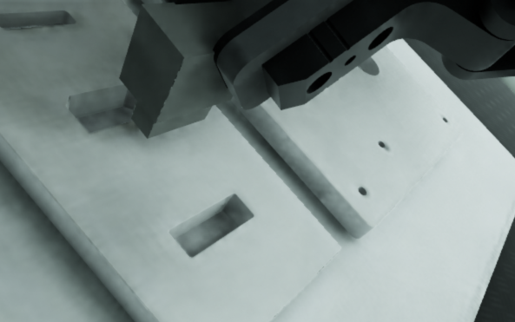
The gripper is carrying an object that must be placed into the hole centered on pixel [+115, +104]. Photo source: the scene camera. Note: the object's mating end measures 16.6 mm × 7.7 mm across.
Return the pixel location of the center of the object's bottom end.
[167, 115]
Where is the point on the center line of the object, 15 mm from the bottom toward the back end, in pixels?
[189, 69]
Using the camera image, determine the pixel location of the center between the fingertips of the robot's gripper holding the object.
[233, 30]
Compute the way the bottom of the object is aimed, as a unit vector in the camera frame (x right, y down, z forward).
[-0.56, 0.47, 0.68]
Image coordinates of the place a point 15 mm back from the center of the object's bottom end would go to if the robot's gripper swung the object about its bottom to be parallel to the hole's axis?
[187, 66]
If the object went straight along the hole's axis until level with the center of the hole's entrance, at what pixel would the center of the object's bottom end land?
[160, 134]
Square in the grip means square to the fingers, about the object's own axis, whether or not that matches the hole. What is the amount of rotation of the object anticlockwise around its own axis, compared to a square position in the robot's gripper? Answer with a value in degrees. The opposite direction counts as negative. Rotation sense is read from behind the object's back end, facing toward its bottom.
0.3
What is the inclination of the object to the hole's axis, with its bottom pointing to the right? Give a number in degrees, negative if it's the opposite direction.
-2.1
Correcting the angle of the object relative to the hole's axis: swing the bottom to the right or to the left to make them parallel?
right
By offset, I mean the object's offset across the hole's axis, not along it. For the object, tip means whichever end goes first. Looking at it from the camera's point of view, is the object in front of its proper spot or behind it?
front
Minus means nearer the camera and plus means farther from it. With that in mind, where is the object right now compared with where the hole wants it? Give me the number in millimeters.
-4.4 mm
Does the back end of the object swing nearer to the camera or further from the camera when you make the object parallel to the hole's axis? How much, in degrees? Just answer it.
2.9° further
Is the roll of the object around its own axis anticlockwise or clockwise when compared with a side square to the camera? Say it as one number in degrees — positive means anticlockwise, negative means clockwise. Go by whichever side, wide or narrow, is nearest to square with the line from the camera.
-35.7
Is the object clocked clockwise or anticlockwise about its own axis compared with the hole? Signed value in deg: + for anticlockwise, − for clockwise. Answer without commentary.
-0.5
